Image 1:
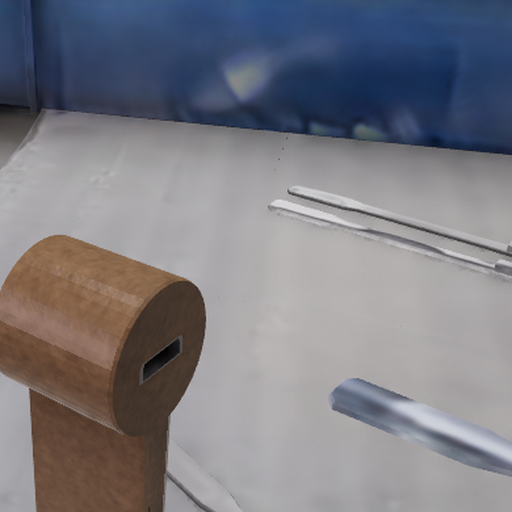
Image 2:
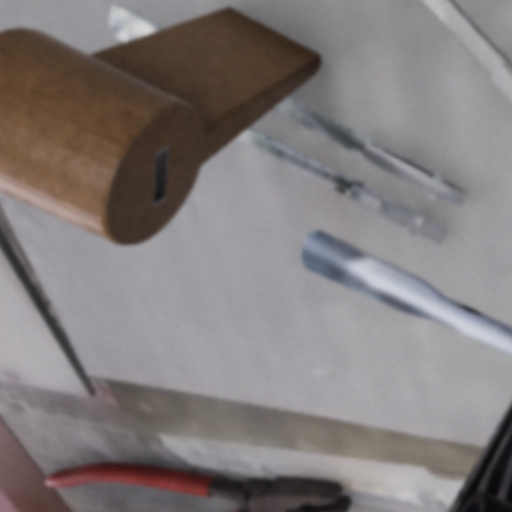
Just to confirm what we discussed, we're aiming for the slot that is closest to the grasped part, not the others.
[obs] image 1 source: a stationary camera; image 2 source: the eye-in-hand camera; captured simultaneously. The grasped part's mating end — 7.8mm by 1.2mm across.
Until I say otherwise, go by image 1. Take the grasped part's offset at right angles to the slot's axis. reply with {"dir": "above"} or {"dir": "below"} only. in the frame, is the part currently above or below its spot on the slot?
{"dir": "above"}
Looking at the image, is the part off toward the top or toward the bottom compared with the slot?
It's off toward the top of the image.
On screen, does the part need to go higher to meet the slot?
No
